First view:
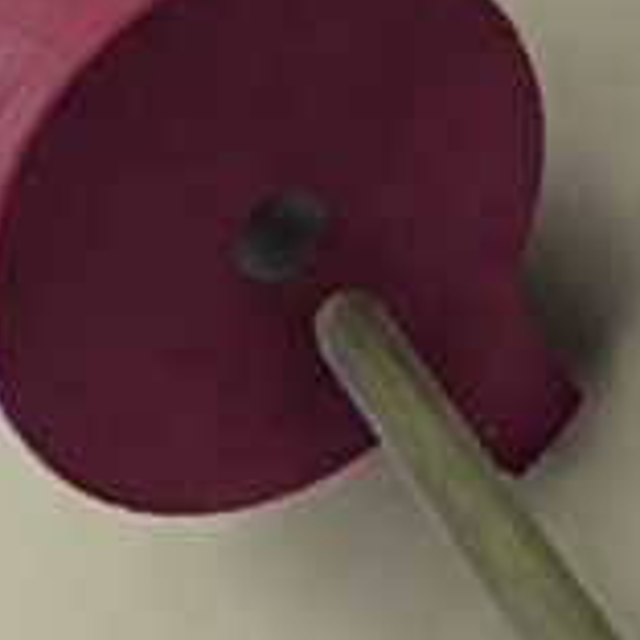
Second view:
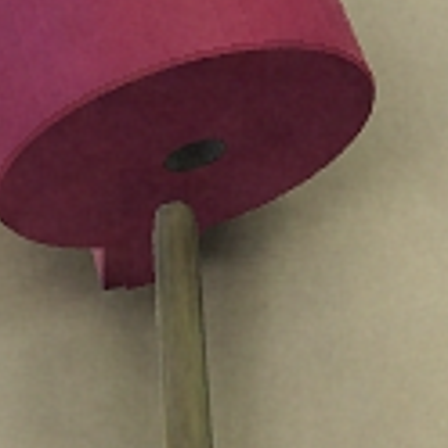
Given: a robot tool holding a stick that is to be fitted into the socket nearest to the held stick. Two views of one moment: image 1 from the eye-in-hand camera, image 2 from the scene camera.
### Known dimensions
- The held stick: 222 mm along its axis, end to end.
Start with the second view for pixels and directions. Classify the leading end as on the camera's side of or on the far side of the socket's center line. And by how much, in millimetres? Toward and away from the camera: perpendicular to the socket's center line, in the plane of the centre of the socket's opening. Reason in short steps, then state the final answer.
The second view: leading end at (174, 206), socket at (195, 155)
The first view: leading end at (338, 309), socket at (279, 236)
Let g be the gap along the axis, d the offset away from the second view's camera, and s the offset to the right in the second view
s ≈ -3.8 mm
In the second view it looks 4.5 mm out along the axis: 0.9 g + 0.43 d + 0.01 s = 4.5
In the first view it looks 6.7 mm out along the axis: 0.49 g + 0.83 d - 0.26 s = 6.7
Solving: g = 2.4 mm, d = 5.4 mm
=> 5.4 mm to the far side
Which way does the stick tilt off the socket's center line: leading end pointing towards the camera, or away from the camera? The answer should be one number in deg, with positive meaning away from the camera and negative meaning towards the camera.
-1
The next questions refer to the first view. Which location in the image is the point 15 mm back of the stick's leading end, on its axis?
(419, 428)
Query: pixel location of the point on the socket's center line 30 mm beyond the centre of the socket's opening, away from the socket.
(494, 375)
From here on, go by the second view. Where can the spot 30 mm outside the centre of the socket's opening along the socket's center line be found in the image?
(286, 420)
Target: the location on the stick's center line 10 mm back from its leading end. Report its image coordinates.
(179, 295)
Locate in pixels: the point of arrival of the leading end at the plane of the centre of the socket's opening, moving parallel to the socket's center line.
(167, 187)
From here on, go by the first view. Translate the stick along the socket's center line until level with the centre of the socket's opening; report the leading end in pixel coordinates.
(324, 300)
